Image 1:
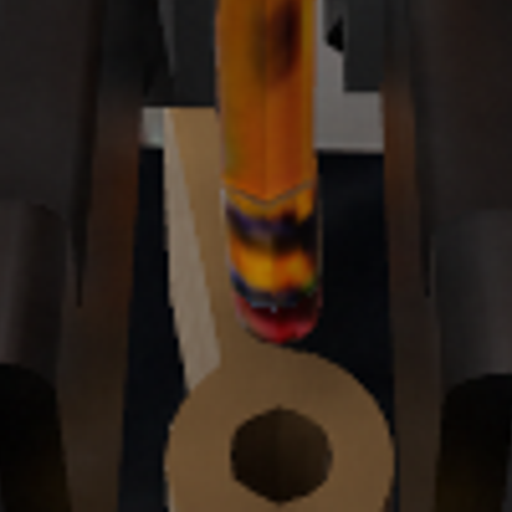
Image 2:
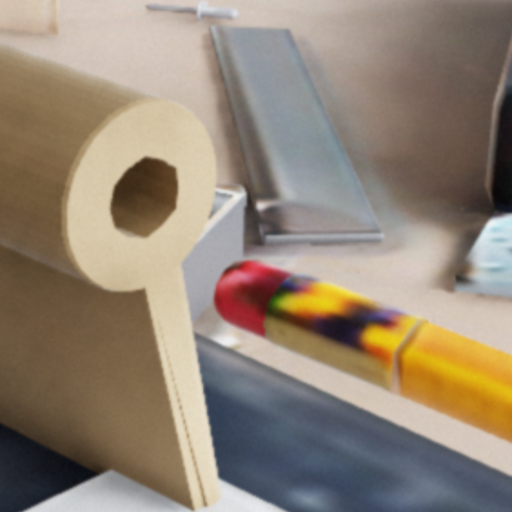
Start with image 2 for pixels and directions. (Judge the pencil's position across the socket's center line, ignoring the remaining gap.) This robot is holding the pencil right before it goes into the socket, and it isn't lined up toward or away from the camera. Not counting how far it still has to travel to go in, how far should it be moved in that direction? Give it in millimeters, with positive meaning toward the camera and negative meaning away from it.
+3.6 mm
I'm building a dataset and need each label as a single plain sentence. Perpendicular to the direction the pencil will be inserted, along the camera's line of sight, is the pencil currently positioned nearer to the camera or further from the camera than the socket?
It is positioned further from the camera.
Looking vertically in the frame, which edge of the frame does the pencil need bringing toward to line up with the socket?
The top edge
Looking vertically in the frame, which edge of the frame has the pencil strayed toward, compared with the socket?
The bottom edge
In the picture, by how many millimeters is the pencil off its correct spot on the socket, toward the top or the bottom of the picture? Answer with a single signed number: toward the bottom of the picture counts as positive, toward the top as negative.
+5.3 mm
